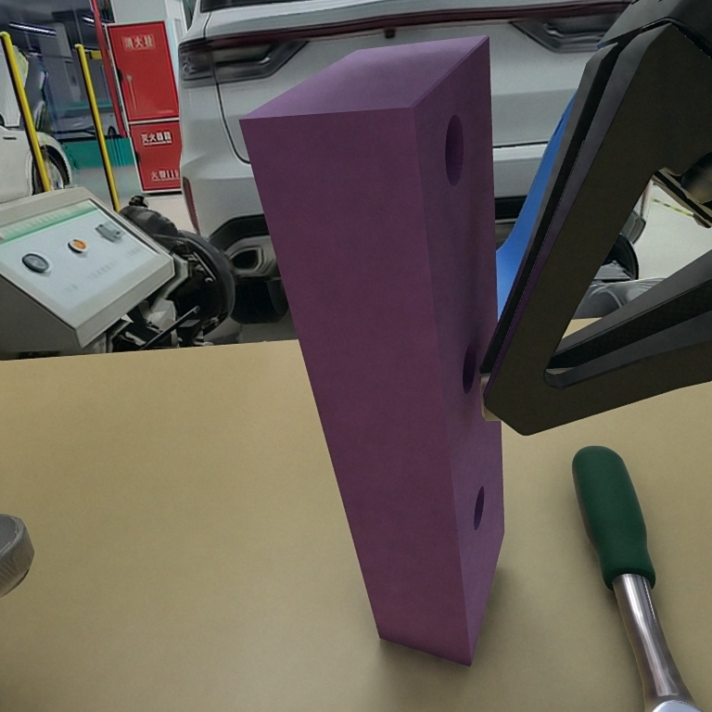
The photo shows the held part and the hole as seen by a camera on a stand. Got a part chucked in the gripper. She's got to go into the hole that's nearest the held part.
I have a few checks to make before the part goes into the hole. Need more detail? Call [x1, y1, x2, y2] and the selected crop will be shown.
[400, 280, 580, 460]
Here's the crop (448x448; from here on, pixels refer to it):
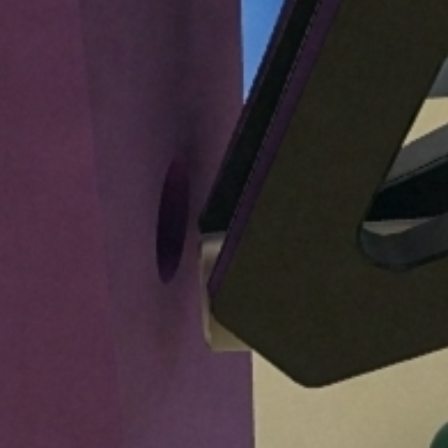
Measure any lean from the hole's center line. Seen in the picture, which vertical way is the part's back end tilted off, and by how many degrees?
Up, 11°
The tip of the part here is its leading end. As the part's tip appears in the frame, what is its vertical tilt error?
Tip tilted down
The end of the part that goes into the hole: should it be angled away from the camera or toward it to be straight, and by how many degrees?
Away from the camera, 9°
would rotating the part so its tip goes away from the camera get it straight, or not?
yes
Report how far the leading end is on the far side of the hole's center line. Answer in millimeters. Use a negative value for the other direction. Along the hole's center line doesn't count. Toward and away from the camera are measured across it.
3
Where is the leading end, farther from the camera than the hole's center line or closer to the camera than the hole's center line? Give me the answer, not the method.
farther
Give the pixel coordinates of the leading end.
[202, 292]
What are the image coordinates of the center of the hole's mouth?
[173, 218]
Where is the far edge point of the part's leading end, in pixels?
[205, 293]
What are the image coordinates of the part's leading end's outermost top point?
[198, 233]
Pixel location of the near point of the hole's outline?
[158, 214]
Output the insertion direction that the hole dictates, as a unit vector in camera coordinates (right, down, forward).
[-0.91, -0.10, 0.40]
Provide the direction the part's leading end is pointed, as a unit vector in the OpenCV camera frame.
[-0.97, 0.08, 0.24]
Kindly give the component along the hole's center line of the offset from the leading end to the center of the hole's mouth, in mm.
3
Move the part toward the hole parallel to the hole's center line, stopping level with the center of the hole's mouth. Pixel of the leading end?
[172, 288]
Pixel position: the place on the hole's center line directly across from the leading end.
[204, 221]
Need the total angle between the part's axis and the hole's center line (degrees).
14
